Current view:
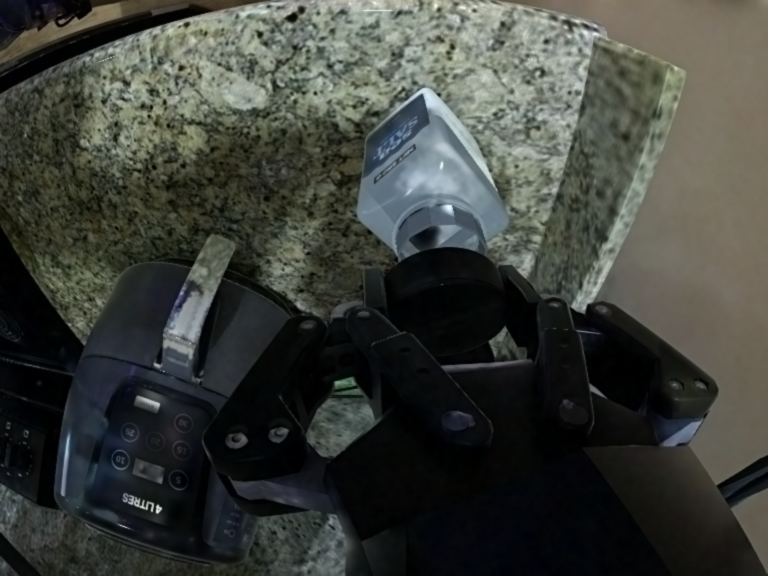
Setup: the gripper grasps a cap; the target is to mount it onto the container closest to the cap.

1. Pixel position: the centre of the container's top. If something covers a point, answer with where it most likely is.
(443, 259)

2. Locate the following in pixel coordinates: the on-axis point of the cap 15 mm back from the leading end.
(445, 317)

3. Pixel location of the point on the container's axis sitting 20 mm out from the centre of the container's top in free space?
(447, 286)

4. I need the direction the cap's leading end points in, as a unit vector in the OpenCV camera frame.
[-0.04, -0.78, 0.62]

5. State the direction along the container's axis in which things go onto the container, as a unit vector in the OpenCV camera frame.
[0.01, -0.72, 0.70]

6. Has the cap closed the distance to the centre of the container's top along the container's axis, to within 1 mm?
no

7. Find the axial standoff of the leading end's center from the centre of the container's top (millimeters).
34 mm

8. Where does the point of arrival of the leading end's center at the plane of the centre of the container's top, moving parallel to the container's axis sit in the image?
(434, 242)

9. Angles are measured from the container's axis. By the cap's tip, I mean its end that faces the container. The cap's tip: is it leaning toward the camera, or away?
toward

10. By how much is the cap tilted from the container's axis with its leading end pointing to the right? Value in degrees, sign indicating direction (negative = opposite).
-2

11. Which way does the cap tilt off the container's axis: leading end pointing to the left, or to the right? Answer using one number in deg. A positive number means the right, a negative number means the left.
-2

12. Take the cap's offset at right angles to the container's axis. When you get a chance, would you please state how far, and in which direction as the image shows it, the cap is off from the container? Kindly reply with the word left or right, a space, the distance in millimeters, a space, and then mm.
left 3 mm

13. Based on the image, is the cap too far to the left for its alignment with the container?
Yes

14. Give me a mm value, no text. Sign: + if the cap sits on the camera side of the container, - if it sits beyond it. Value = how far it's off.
13

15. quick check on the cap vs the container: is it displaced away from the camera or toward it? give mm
toward the camera, 13 mm
